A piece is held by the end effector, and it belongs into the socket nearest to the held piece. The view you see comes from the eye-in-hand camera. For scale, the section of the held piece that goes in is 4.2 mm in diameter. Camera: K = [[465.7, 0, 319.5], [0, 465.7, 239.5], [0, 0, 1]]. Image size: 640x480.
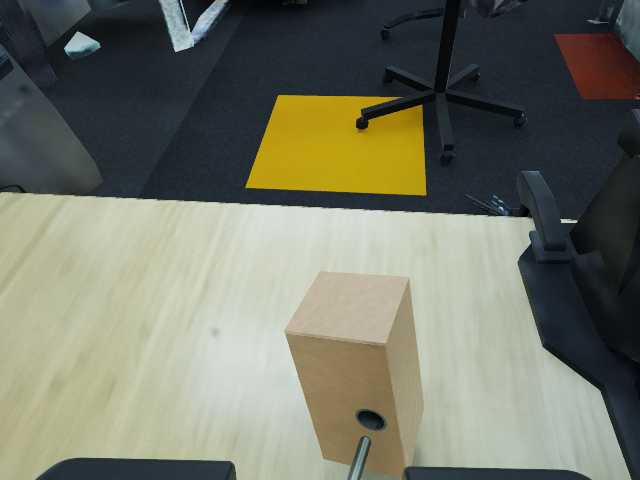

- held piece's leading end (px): (366, 438)
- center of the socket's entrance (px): (370, 420)
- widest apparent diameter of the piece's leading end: 12 px
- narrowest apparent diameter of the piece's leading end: 6 px
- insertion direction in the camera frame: [0.36, -0.54, 0.77]
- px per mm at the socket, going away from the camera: 1.6
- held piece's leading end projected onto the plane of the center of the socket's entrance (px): (372, 419)
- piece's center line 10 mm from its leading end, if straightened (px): (358, 463)
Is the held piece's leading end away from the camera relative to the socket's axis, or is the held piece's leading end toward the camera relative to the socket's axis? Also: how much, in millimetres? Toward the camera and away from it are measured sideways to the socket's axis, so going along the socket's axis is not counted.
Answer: toward, 0.6 mm
